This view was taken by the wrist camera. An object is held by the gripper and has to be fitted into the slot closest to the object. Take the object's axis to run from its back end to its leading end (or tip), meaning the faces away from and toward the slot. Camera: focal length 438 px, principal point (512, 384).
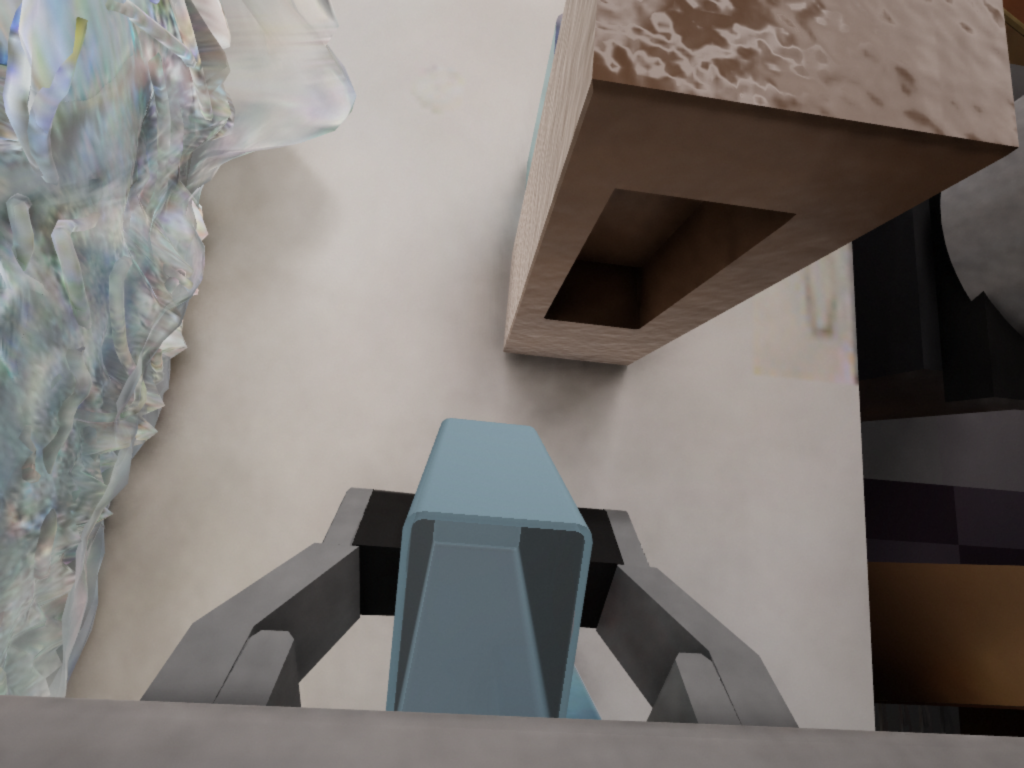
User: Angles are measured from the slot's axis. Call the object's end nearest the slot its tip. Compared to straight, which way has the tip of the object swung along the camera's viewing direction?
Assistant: Toward the camera
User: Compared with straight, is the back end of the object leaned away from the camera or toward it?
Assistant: Away from the camera
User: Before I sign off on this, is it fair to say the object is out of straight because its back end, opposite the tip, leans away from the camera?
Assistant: Yes
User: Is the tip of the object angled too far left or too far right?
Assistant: Too far right
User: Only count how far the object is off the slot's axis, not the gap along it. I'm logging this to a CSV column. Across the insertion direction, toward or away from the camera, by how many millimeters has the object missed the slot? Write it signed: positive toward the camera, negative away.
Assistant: -0.9
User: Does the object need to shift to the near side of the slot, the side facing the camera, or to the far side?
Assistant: near
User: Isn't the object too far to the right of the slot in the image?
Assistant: No
